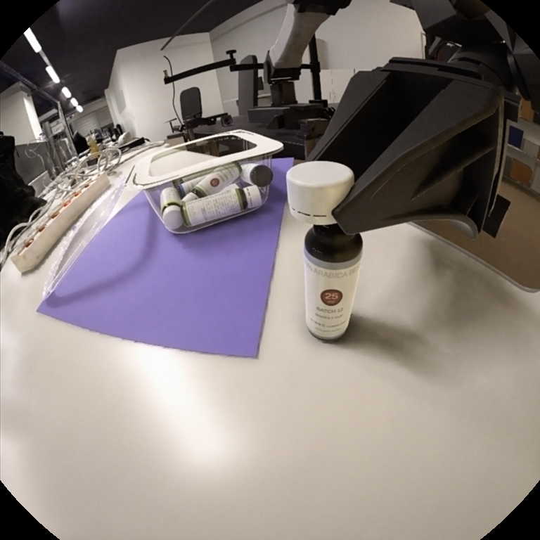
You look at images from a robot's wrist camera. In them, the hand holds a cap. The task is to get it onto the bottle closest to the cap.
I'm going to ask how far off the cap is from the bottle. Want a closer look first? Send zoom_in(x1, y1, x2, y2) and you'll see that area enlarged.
zoom_in(270, 160, 400, 290)
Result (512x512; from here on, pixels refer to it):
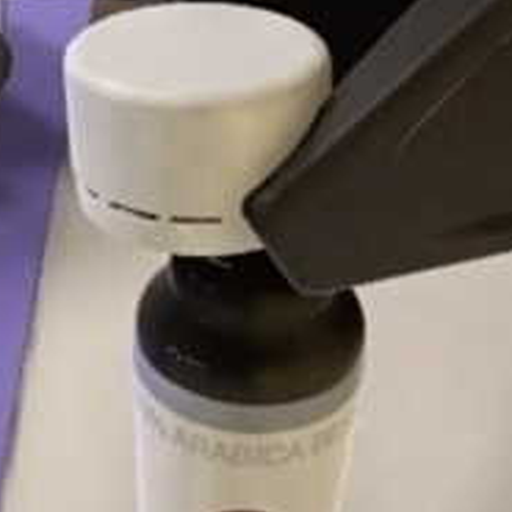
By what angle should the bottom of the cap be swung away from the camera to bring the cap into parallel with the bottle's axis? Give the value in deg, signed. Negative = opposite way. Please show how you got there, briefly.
If it were straight, the cap would be seen about 61° from end-on
It's seen about 60° from end-on
Its tail end leans 61 - 60 = 1° towards the camera, so its bottom points away from the camera
Answer: -1
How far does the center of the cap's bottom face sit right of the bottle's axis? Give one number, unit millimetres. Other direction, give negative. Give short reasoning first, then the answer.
Bottom at (200, 189), bottle at (254, 235)
Gap along the axis ≈ 7.0 mm
Pushed straight on, it lands at (200, 257)
Its miss has a component of 53.6 px left
Scale that way ≈ 10.84 px/mm
Offset = 53.6 / 10.84 = 4.9 mm
Answer: -4.9
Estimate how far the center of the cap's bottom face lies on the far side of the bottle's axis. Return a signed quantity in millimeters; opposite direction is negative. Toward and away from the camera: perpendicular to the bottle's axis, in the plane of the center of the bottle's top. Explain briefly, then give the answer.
Bottom at (200, 189), bottle at (254, 235)
Gap along the axis ≈ 7.0 mm
Pushed straight on, it lands at (200, 257)
Its miss has a component of 23.6 px towards the camera
Scale that way ≈ 5.92 px/mm
Offset = 23.6 / 5.92 = 4.0 mm
Answer: -4.0
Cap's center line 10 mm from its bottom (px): (197, 82)
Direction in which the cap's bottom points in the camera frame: [0.14, 0.71, 0.69]
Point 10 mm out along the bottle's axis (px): (257, 139)
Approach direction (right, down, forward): [0.13, 0.72, 0.69]
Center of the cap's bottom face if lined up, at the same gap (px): (256, 168)
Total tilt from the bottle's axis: 1°
